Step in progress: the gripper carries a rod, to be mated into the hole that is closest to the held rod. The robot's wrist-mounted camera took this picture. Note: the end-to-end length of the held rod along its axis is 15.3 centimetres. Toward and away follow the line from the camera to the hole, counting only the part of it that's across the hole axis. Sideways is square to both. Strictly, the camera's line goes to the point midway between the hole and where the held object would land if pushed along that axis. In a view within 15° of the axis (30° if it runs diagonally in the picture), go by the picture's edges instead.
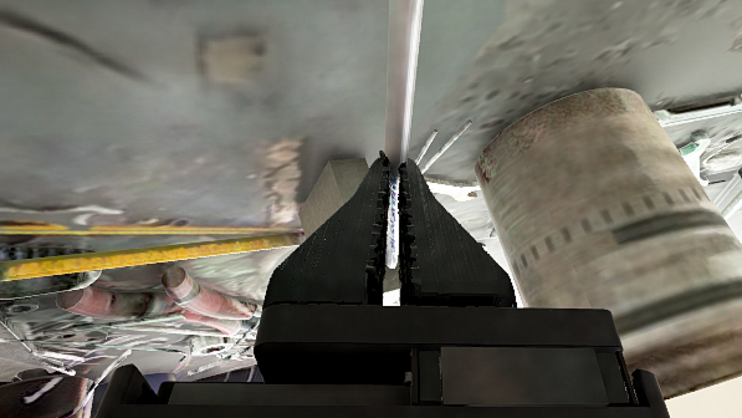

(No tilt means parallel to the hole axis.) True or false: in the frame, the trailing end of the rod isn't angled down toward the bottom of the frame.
True
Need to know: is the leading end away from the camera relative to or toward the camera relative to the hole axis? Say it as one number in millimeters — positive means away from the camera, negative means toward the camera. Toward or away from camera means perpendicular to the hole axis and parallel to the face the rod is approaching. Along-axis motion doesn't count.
-1.5
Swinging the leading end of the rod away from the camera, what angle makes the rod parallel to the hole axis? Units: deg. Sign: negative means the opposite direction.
-16.4
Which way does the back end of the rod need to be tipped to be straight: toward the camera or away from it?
The back end needs to be tipped away from the camera.
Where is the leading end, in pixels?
x=389, y=256
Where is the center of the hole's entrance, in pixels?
x=386, y=262
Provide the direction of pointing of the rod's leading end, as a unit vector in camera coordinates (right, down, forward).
[-0.07, 0.51, 0.86]
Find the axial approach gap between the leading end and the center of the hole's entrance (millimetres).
8.0 mm
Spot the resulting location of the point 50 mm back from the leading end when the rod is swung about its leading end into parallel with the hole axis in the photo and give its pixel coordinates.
x=439, y=206
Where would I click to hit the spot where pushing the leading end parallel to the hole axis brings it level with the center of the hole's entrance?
x=382, y=263
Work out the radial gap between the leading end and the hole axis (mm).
1.9 mm
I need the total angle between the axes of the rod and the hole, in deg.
21.9°
